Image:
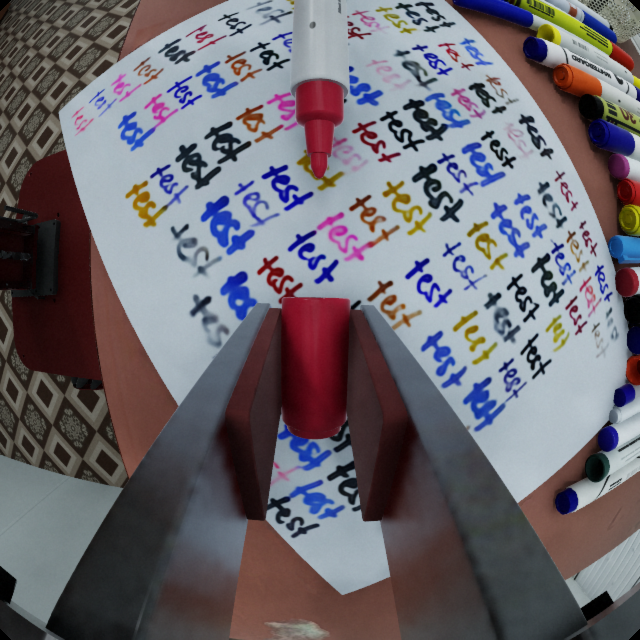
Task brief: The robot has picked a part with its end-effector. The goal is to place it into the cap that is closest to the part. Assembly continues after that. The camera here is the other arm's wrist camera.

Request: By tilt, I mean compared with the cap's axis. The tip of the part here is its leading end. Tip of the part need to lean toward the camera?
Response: Yes
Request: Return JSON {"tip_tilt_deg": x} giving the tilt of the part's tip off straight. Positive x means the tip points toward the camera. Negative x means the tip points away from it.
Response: {"tip_tilt_deg": -8}
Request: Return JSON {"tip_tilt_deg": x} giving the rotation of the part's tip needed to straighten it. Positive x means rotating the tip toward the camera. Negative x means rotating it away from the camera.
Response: {"tip_tilt_deg": 8}
